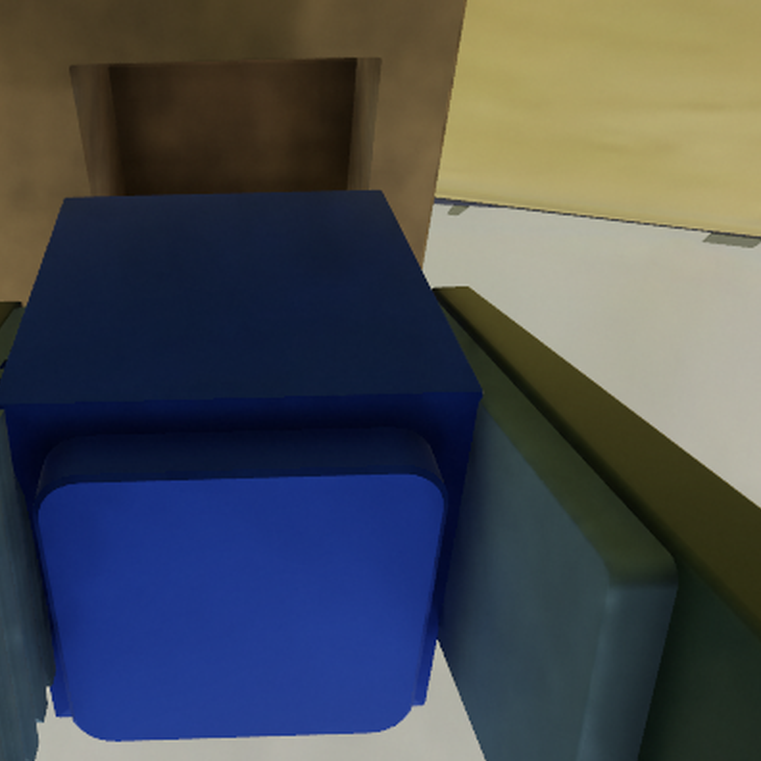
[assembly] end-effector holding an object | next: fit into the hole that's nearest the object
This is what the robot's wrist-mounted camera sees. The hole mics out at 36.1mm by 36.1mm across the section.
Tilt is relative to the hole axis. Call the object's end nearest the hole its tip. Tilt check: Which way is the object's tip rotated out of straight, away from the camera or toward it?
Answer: The tip is rotated 13° away from the camera.
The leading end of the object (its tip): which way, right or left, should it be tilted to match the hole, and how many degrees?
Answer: Right, 3°
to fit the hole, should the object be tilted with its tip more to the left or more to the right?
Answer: right
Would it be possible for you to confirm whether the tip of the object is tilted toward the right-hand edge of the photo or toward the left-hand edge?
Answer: It is tilted toward the left-hand edge.
